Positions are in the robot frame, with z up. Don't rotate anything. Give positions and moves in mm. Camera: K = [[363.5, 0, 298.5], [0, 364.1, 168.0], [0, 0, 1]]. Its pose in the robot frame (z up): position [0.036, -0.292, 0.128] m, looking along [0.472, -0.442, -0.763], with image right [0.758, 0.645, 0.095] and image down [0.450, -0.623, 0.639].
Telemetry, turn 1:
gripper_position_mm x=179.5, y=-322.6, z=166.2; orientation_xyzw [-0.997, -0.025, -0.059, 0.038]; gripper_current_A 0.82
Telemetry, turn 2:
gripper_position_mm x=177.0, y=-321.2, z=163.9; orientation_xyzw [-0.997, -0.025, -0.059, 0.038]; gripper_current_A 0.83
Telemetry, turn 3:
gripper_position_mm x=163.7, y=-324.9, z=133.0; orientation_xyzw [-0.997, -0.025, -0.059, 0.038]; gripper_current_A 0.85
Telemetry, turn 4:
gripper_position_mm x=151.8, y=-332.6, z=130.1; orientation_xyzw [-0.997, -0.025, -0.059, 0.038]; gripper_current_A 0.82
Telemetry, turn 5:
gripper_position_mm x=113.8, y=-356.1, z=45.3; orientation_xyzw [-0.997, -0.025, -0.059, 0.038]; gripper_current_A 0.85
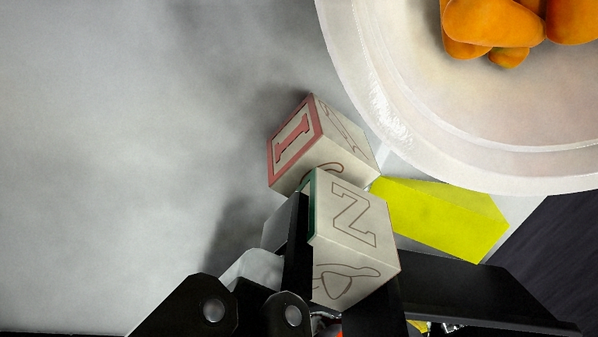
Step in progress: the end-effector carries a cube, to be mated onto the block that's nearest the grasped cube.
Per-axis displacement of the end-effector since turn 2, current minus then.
x=-63.2, y=-34.9, z=-118.6
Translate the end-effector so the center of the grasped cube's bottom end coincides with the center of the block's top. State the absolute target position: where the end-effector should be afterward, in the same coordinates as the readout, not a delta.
x=107.8, y=-350.3, z=39.2
